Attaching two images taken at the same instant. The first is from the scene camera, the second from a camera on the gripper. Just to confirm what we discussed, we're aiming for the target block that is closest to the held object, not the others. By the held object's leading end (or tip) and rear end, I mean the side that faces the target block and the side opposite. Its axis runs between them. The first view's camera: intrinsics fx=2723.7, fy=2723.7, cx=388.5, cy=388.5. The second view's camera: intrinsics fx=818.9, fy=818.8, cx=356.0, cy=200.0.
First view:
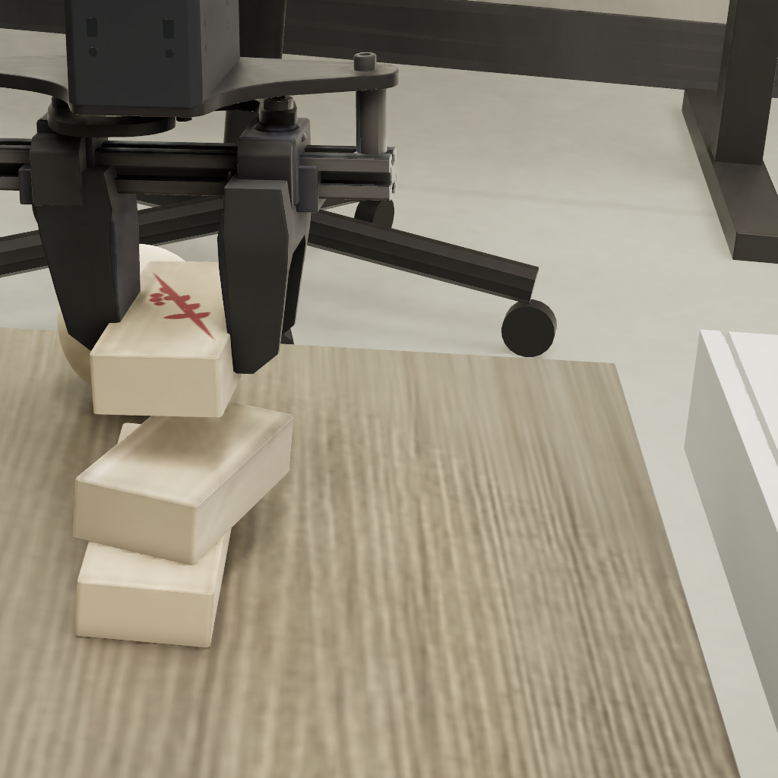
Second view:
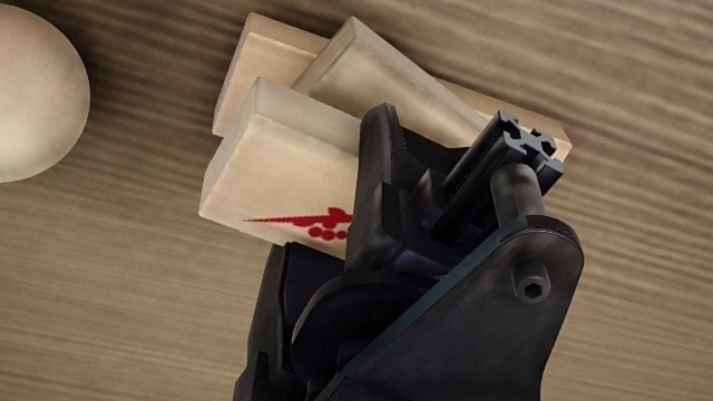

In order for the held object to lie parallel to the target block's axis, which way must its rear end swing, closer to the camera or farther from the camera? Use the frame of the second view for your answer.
Closer
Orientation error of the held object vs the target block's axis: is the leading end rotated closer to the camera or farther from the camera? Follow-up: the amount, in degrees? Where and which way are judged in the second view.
6° closer
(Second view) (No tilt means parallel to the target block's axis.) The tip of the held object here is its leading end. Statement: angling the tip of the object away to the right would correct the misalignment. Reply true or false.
false
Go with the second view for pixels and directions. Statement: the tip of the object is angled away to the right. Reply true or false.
true
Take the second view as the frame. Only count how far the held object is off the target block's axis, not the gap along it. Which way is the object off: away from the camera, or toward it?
toward
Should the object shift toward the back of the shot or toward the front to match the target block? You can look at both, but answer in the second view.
Toward the back
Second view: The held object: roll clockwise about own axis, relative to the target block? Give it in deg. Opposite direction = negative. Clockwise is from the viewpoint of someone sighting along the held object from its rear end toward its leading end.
-11
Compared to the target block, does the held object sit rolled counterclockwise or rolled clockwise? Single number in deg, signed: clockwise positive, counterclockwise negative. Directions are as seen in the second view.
-11
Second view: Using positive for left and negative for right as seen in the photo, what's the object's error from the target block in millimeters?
+13.8 mm
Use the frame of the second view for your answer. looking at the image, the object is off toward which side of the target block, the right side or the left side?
the left side
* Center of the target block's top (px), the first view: [188, 444]
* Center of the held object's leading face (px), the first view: [184, 365]
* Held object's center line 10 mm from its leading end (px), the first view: [182, 324]
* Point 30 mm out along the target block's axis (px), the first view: [196, 321]
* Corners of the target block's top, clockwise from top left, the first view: [71, 476], [180, 388], [296, 413], [197, 505]
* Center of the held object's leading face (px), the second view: [355, 177]
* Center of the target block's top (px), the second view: [411, 155]
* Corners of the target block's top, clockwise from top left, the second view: [355, 36], [540, 178], [458, 254], [274, 130]
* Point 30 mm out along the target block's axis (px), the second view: [429, 226]
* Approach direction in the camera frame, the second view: [-0.07, -0.55, 0.83]
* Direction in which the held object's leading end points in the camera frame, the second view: [-0.04, -0.64, 0.77]
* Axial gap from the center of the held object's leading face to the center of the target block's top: 13.5 mm
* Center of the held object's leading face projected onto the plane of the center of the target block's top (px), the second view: [351, 147]
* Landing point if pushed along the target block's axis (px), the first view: [181, 419]
